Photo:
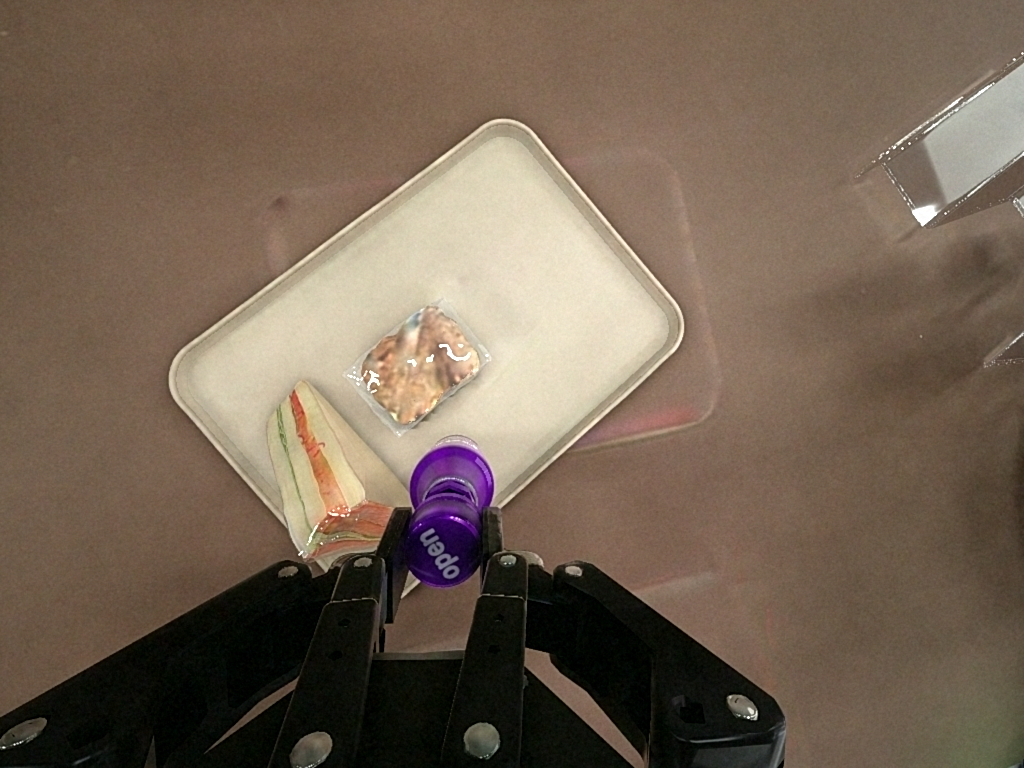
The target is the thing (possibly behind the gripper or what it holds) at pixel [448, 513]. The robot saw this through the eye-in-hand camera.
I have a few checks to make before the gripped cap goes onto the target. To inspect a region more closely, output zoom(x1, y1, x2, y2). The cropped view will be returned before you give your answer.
zoom(380, 440, 530, 590)
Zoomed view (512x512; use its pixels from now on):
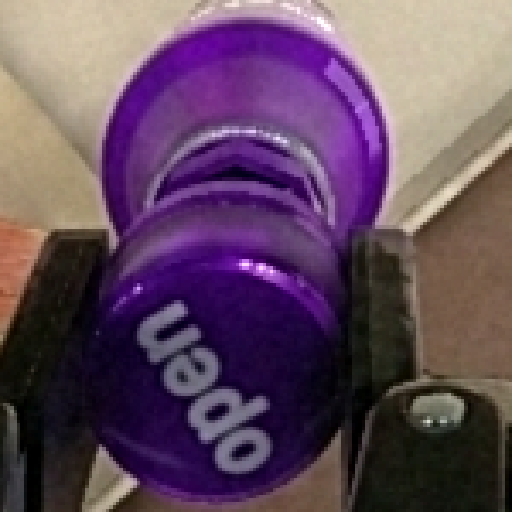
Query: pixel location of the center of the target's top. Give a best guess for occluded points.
(235, 250)
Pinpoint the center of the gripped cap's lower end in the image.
(230, 302)
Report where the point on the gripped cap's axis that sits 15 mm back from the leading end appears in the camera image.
(218, 371)
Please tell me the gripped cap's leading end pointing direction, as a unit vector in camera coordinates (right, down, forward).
[-0.07, -0.13, 0.99]
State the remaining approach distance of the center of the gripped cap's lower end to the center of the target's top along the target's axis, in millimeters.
Can't tell exactly from nearly end-on: roughly 9 to 29 mm. A side view would help.
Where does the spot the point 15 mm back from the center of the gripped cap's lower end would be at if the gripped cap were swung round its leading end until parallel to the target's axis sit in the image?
(225, 343)
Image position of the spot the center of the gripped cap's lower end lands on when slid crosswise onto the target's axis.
(230, 287)
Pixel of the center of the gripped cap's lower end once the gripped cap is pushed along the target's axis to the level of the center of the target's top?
(235, 264)
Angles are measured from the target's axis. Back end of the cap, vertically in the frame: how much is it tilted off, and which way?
11°, down
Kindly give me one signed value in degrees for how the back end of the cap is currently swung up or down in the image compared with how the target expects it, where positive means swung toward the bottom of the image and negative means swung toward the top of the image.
+11°
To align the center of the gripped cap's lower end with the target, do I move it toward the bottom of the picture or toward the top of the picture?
Up
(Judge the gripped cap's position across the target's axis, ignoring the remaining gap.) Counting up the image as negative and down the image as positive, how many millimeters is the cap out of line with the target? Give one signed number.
+1.8 mm
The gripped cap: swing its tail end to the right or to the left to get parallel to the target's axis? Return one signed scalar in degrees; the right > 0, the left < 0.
3
